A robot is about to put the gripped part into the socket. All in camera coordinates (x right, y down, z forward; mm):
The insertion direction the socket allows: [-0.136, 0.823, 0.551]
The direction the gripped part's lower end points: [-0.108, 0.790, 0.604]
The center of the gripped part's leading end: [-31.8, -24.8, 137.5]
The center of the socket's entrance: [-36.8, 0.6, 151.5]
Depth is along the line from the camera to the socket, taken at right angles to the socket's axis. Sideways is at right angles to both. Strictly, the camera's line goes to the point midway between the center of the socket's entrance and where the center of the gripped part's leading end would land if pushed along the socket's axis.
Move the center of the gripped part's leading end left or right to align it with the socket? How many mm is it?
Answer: left, 2 mm

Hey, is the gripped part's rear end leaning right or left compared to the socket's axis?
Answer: left

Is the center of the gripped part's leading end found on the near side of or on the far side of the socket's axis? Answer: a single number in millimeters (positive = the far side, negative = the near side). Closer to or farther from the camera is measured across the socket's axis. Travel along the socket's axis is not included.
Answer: 2

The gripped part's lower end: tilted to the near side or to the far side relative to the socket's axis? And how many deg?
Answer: far side, 3°
